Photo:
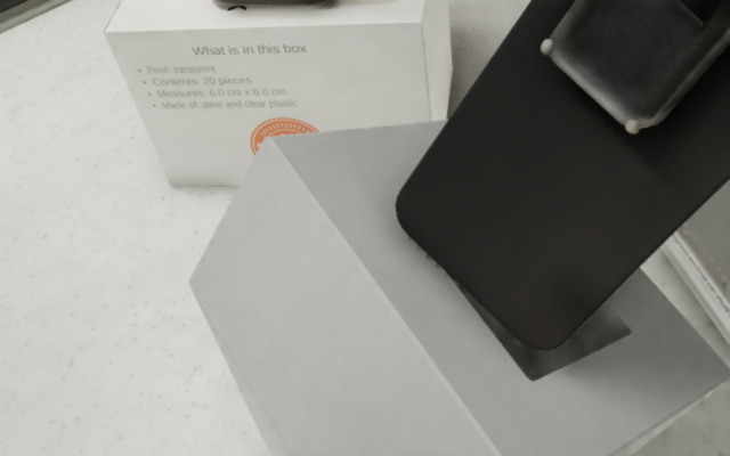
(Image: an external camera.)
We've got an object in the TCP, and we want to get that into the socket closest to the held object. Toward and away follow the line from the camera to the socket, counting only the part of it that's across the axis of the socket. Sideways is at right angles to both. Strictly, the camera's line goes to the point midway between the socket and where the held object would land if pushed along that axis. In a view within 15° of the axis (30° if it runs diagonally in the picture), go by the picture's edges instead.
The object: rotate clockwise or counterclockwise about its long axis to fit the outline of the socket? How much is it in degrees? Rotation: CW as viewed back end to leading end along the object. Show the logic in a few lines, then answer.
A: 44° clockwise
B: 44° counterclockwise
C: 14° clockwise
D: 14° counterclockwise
Across its leading end, its midline runs from (436,196) to (566,317)
Matched to the socket, that would run from (447,191) to (555,324)
So it's rolled about 14° counterclockwise
Answer: C
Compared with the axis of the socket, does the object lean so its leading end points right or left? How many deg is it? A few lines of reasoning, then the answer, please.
Leading end at (499,255)
30 mm back along its center line: (576,165)
If it were straight, that would be at (576,165)
The difference has a component of 0.2 px left
At about 4.73 px/mm, that's 0.2 / 4.73 = 0.0 mm
Its back end leans asin(0.0 / 30) = 0° that way
Answer: 0°
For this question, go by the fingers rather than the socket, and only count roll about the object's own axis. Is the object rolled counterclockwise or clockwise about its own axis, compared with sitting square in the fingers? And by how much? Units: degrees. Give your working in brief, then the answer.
Across its leading end, its midline runs from (436,196) to (566,317)
Square in the fingers, that would run from (440,193) to (562,320)
So it's rolled about 6° counterclockwise
Answer: 6° counterclockwise
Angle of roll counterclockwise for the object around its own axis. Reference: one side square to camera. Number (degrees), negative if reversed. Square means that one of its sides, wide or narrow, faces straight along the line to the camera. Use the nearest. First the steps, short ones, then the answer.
Across its leading end, its midline runs from (436,196) to (566,317)
Square to the camera, that would run from (432,198) to (569,313)
So it's rolled about 5° clockwise
Answer: -5
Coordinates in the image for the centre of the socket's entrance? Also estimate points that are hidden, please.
(515,269)
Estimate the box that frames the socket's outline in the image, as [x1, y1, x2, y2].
[392, 181, 633, 382]
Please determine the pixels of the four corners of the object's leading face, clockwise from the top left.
(392,223), (473,172), (596,284), (531,355)
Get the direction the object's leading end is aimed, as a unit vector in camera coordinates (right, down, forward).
[-0.45, 0.66, 0.60]
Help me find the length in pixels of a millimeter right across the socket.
4.3
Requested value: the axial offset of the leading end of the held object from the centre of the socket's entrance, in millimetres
2.2
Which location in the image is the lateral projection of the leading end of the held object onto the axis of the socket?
(521,263)
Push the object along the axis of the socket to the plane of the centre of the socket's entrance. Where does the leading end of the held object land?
(494,261)
